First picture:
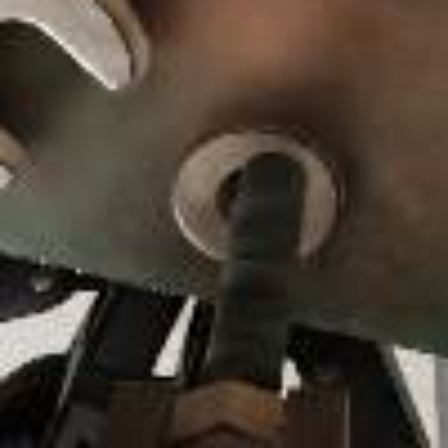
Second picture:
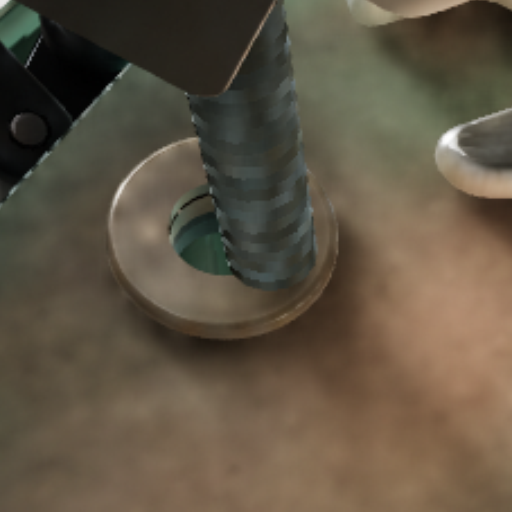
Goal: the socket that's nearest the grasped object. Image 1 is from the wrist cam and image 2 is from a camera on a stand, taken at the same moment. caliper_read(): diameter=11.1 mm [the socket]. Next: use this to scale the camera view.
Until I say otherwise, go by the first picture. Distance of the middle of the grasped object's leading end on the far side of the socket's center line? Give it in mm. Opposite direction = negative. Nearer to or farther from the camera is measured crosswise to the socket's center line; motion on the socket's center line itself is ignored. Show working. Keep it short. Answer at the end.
The first picture: leading end at (275, 173), socket at (256, 200)
The second picture: leading end at (272, 257), socket at (223, 228)
Let g be the gap along the axis, d the offset away from the first picture's camera, and s the offset to the right in the first picture
s ≈ 2.1 mm
In the first picture it looks -3.8 mm out along the axis: 0.57 g + 0.82 d - 0.01 s = -3.8
In the second picture it looks 4.9 mm across the axis (right is positive): -0.89 d - 0.46 s = 4.9
Solving: g = 2.9 mm, d = -6.6 mm
So: -6.6
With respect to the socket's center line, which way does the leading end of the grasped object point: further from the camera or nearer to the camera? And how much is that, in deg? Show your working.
If it were straight, the grasped object would be seen about 33° from end-on
It's seen about 43° from end-on
Its back end leans 43 - 33 = 10° further from the camera, so its leading end points nearer to the camera
So: Nearer, 10°
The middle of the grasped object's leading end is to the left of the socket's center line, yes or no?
No
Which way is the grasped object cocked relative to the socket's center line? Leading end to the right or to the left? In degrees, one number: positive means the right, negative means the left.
+1
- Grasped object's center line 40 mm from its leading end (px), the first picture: (235, 426)
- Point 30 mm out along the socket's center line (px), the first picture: (235, 348)
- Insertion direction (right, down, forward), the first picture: [0.04, -0.36, 0.93]
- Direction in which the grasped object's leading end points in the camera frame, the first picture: [0.08, -0.51, 0.86]
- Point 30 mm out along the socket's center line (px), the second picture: (222, 38)
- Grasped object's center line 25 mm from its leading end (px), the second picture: (240, 83)
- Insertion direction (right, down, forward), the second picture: [-0.17, 0.36, 0.92]
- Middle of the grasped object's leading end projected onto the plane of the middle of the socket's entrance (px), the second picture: (272, 271)
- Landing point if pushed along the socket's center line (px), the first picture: (276, 161)
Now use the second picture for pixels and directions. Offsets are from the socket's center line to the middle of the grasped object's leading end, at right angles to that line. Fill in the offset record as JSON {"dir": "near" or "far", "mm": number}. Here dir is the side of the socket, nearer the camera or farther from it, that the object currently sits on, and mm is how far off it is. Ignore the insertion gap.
{"dir": "near", "mm": 4.7}
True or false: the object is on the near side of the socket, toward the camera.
True
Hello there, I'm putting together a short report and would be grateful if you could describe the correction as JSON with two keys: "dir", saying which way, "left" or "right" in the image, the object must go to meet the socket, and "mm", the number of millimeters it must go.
{"dir": "left", "mm": 5.1}
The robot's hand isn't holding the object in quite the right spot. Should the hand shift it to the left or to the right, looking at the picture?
It should shift it to the left.
